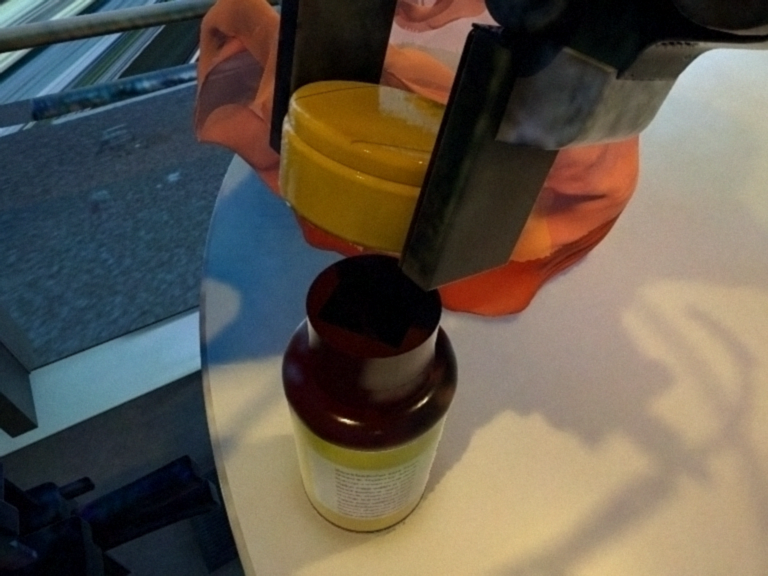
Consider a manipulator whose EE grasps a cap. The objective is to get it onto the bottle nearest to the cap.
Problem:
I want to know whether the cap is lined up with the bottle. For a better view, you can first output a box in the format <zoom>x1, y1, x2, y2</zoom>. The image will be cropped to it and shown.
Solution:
<zoom>180, 50, 530, 400</zoom>
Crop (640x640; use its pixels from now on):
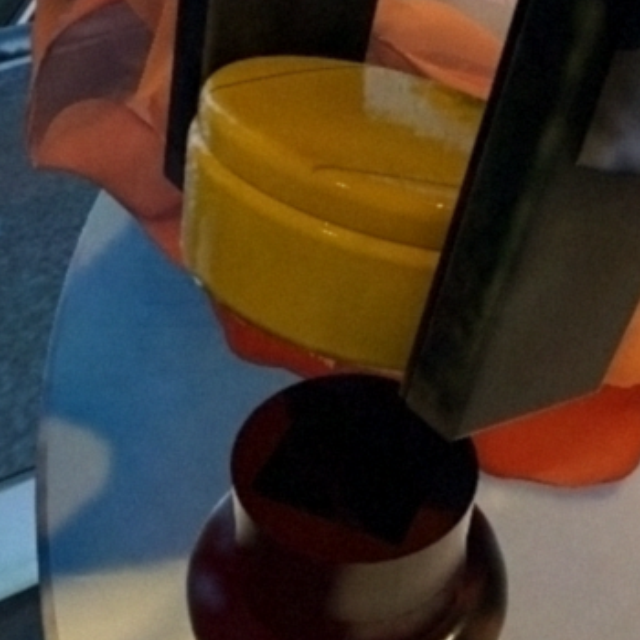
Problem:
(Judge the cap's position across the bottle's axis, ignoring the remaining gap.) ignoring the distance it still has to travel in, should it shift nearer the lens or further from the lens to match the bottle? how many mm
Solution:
nearer the lens, 0.6 mm
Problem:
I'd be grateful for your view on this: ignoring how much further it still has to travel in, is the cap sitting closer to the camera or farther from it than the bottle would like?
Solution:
farther
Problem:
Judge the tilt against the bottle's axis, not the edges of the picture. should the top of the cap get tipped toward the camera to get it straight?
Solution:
yes
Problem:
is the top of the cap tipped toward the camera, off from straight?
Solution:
no
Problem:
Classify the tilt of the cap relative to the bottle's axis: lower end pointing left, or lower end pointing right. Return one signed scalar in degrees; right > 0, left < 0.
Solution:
-10.4
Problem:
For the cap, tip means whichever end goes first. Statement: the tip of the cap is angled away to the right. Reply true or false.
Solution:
false
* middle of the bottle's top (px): [356, 459]
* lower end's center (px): [368, 270]
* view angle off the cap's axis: 65.0°
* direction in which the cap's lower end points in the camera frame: [-0.24, 0.79, 0.57]
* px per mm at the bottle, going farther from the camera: 5.8
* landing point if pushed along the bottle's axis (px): [358, 456]
